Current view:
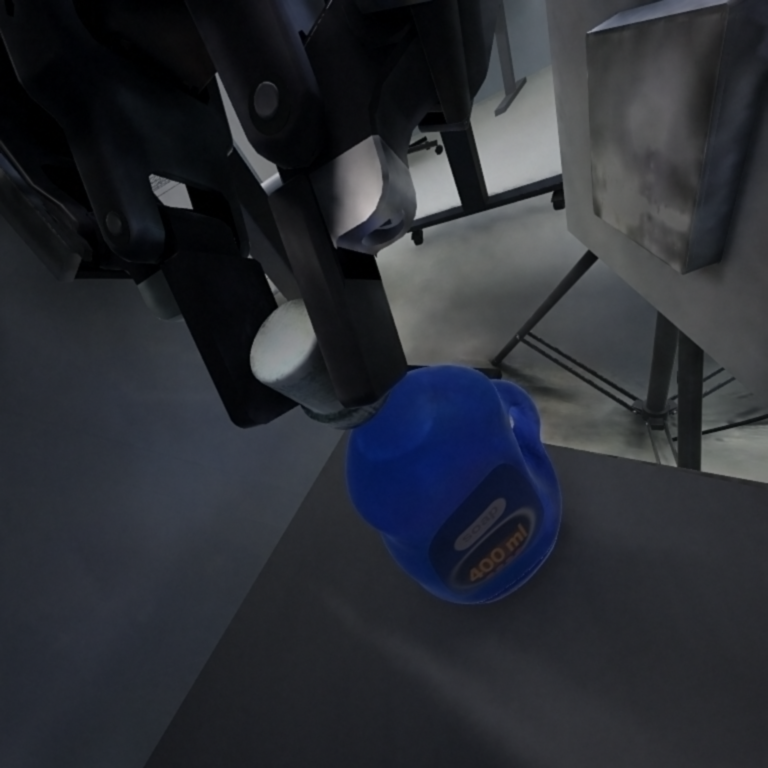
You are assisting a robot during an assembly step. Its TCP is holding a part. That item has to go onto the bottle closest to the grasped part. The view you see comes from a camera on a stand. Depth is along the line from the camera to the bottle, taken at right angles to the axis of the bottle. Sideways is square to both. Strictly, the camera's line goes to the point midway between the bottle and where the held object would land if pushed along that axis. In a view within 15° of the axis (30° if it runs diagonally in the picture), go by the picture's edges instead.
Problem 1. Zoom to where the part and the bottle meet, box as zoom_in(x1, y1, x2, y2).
zoom_in(260, 250, 490, 480)
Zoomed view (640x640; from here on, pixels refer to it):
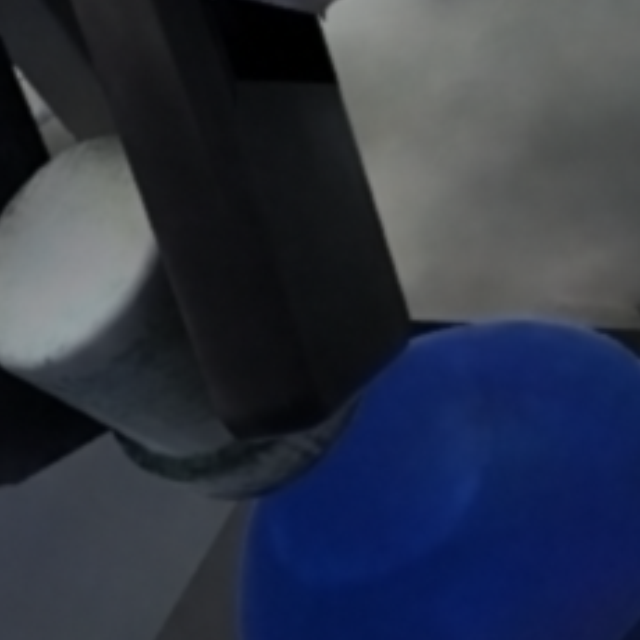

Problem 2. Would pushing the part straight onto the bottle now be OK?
No. Tilt the part's upper end 11.1° to the right and 14.4° away from the viewer, pivoting on its leading end. Move the part 7.7 mm to the right and 5.4 mm toward the viewer. Then slide it straight on.

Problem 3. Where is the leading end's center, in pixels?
(257, 371)

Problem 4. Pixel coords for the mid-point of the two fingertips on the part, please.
(180, 418)

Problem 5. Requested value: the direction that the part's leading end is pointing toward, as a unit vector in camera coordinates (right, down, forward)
[0.49, 0.37, 0.79]

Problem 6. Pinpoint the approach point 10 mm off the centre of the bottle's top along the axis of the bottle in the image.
(337, 338)

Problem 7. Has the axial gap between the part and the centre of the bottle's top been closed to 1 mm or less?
No

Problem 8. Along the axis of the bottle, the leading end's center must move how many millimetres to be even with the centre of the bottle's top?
8.6 mm

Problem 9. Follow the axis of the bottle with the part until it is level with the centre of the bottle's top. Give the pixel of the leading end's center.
(301, 425)

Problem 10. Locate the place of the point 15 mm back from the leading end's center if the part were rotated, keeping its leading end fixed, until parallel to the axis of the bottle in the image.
(165, 258)

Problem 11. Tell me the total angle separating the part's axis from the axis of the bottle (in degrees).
18.2°
